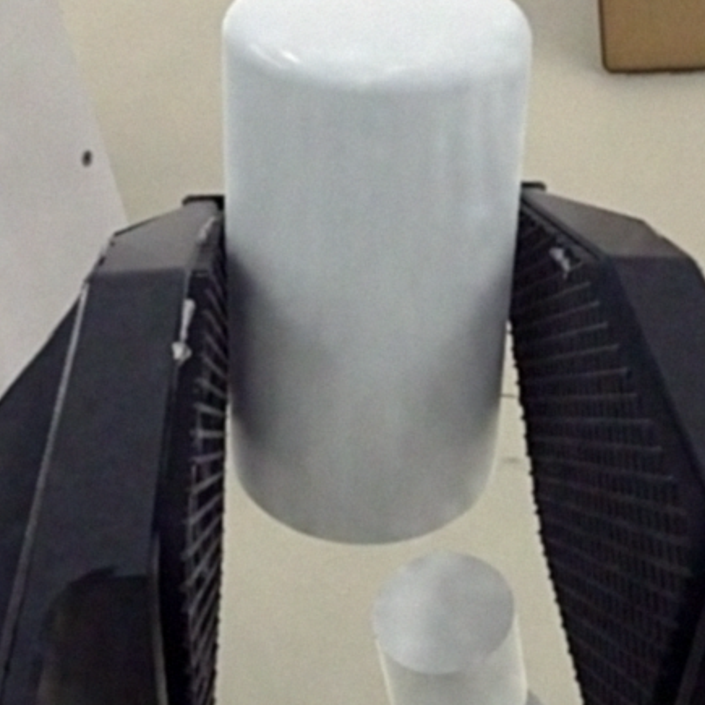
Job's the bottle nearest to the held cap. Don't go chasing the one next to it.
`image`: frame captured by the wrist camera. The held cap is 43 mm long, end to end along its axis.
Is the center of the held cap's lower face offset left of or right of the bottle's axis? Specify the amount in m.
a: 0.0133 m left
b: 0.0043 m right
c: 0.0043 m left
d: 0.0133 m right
c
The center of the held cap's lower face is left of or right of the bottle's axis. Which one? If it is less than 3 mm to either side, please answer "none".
left
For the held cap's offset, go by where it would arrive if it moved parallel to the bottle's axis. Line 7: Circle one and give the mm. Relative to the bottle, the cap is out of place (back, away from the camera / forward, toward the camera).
Back, away from the camera, 0.9 mm
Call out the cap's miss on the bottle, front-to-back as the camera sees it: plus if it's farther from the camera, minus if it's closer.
+0.9 mm
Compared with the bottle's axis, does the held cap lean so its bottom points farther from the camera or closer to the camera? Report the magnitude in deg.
0.6° closer
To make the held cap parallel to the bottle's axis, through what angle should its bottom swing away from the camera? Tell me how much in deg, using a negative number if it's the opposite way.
0.6
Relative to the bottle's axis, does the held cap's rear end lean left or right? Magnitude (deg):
11.0° right
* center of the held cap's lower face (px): (363, 447)
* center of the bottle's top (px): (441, 604)
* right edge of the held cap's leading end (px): (492, 438)
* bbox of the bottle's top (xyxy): [370, 546, 514, 668]
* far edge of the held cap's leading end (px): (348, 365)
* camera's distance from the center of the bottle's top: 12.2 cm
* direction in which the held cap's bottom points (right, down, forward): [-0.03, 0.89, 0.46]
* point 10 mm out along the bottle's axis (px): (428, 534)
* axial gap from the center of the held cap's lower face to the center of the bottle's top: 0.0216 m
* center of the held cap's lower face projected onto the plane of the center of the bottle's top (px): (398, 606)
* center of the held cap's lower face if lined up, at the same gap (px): (411, 444)
